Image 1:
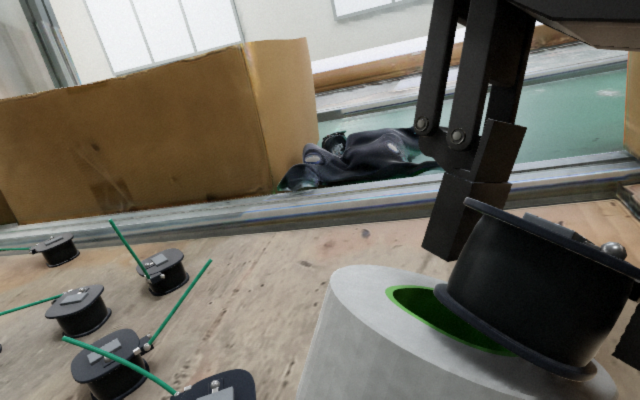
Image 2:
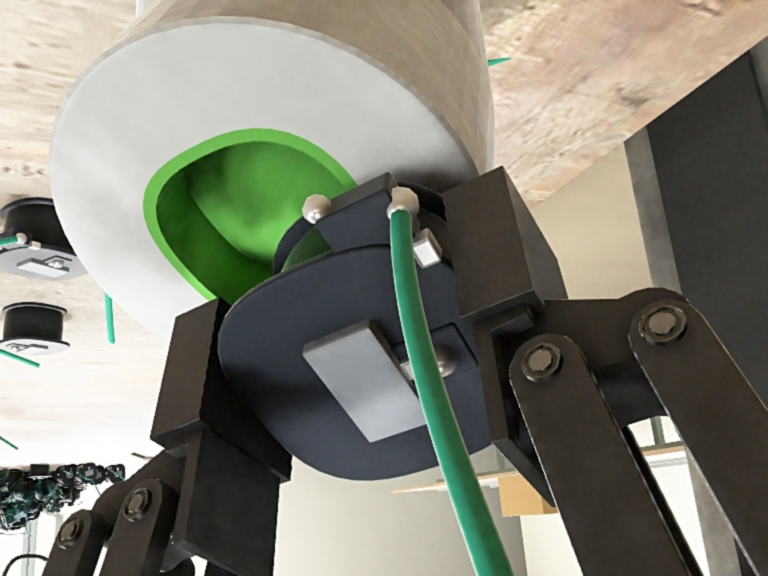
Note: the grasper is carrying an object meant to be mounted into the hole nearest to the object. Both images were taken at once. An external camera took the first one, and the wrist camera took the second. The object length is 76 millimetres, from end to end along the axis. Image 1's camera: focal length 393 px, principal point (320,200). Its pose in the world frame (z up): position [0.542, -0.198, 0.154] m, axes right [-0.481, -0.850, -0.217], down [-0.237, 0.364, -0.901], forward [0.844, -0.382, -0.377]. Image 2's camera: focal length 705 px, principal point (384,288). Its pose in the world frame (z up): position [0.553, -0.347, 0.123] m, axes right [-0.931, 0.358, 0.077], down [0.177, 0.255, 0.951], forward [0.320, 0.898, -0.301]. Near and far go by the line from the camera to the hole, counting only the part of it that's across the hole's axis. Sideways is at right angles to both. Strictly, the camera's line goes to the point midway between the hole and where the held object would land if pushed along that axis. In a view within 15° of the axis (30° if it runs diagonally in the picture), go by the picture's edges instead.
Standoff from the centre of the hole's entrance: 6 mm
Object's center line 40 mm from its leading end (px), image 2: (353,499)
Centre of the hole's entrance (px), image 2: (267,239)
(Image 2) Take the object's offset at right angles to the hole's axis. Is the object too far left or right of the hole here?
right
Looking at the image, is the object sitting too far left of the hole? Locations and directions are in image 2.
No
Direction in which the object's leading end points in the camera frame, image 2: [0.09, -0.56, 0.82]
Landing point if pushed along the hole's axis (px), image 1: (499,354)
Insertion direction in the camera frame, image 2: [0.13, -0.67, 0.74]
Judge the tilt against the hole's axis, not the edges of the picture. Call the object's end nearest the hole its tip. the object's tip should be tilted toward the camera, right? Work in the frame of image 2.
yes
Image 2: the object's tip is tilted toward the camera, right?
no
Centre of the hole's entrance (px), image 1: (459,315)
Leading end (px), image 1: (507,329)
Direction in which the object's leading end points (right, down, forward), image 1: [-0.41, 0.91, 0.12]
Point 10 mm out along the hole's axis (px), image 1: (471,279)
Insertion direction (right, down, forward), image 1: [-0.27, 0.96, 0.11]
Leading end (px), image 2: (386,282)
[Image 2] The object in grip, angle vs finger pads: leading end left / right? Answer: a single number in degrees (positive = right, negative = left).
0
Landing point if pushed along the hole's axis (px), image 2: (391,257)
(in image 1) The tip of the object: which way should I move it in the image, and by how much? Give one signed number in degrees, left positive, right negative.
-8°
